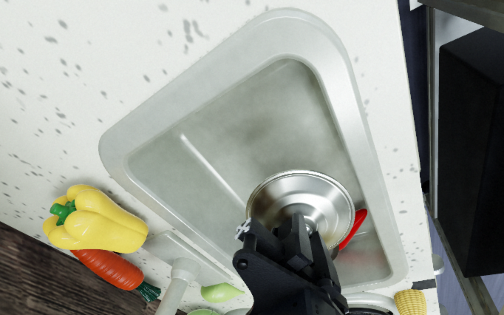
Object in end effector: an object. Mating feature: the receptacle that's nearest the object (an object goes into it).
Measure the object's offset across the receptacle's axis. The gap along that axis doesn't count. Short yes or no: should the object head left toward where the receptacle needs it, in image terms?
Yes
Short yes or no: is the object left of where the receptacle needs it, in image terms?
No
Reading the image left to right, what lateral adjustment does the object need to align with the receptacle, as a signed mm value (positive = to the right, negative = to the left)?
-11.7 mm
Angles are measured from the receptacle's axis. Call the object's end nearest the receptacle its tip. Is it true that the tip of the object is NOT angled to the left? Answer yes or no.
no
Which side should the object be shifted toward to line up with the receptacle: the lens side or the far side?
the far side
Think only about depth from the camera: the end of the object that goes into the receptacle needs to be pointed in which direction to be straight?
Toward the camera
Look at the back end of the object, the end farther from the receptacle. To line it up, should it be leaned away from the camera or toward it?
Away
